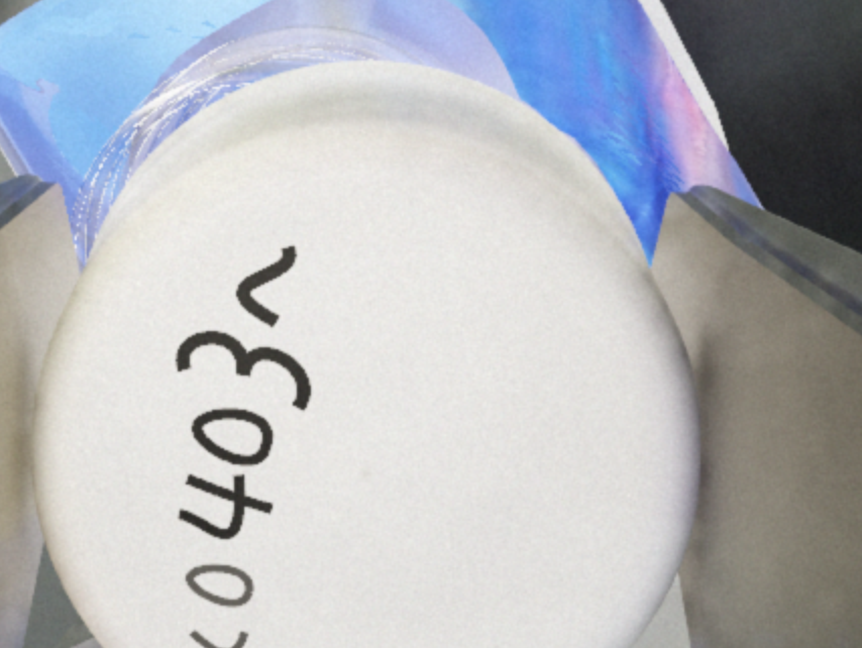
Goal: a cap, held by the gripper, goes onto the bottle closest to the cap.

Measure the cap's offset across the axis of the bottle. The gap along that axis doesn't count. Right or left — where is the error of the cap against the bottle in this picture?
Right

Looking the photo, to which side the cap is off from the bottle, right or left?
Right

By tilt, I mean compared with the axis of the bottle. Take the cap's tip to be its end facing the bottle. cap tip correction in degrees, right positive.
8.5

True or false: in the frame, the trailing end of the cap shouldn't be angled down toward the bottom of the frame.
True

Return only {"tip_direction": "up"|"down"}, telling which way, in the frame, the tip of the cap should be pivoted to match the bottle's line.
{"tip_direction": "down"}

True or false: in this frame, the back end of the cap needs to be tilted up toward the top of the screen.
True
